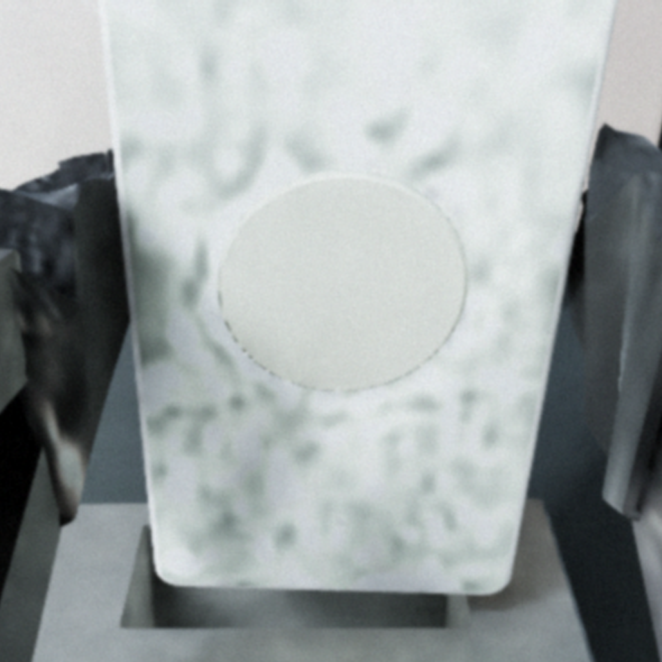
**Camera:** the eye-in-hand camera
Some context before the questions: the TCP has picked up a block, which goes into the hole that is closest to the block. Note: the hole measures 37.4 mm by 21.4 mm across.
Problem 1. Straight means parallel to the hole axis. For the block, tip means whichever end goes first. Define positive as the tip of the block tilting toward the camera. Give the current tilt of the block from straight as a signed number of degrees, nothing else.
-11.2
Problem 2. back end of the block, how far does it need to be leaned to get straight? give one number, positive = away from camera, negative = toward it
+11.2°
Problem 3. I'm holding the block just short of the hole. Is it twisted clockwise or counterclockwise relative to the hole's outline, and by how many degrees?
Clockwise, 1.7 degrees.
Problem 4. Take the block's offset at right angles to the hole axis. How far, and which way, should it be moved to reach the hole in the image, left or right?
4.2 mm left
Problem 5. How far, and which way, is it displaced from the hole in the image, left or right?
4.2 mm right
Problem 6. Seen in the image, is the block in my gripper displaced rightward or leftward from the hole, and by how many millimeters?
Rightward, 4.2 mm
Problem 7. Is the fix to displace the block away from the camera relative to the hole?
No
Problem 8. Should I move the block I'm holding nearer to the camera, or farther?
I should move it nearer.
